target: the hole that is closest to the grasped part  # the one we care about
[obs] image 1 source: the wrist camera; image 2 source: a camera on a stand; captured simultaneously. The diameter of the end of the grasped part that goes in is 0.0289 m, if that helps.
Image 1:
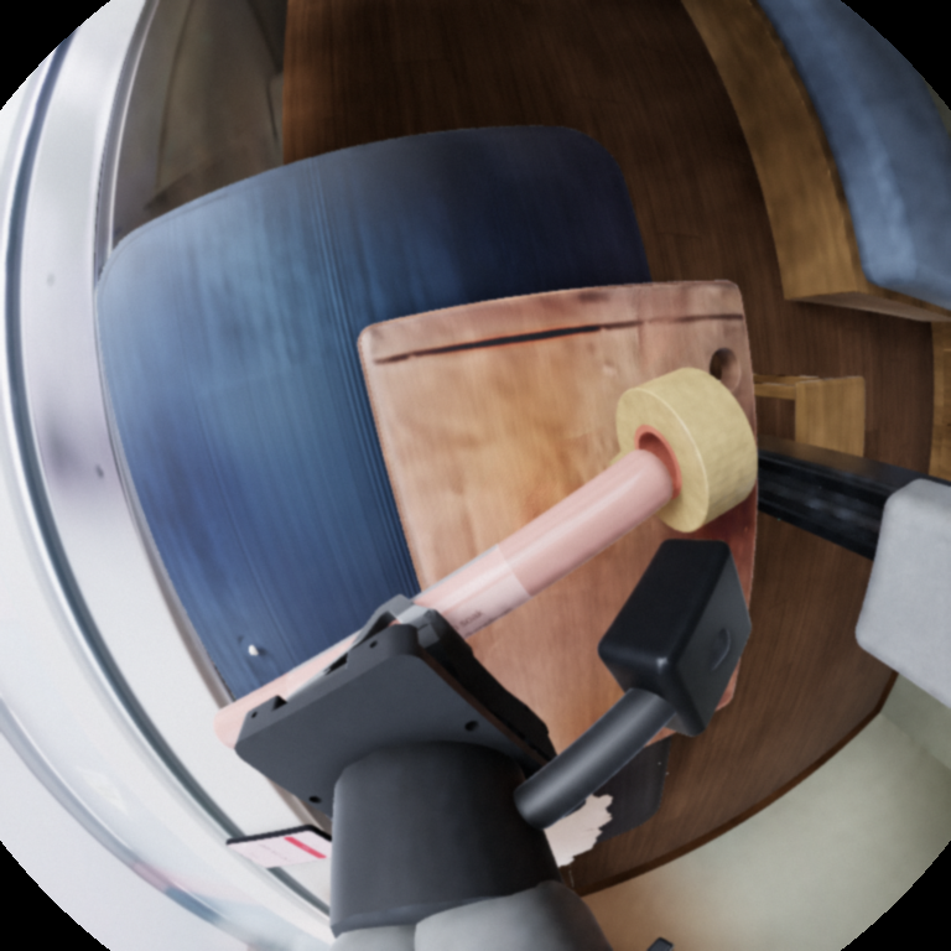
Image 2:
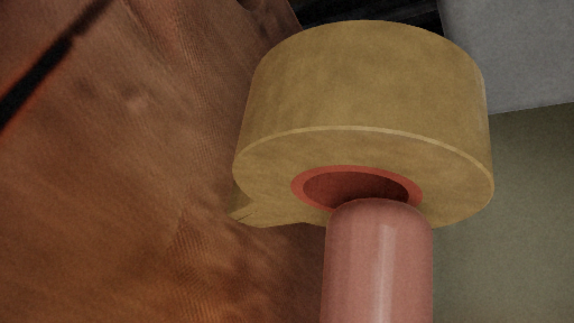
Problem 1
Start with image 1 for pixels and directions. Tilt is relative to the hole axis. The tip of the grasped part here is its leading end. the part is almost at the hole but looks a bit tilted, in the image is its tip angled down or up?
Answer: its tip is angled up.
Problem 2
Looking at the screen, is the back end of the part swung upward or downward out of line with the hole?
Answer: downward
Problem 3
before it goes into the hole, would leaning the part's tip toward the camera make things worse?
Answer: yes
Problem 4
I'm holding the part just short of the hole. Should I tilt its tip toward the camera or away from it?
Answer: Away from the camera.
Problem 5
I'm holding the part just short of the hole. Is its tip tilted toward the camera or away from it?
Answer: Toward the camera.
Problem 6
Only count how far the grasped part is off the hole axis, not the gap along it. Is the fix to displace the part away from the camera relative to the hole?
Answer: Yes
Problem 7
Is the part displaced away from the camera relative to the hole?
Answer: No
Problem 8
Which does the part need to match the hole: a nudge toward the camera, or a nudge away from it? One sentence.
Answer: It needs a nudge away from the camera.
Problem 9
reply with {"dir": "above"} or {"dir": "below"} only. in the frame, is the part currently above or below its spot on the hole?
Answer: {"dir": "below"}
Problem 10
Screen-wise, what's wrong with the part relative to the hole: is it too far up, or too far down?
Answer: It's too far down on the screen.
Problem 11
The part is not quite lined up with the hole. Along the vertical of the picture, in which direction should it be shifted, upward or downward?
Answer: Upward
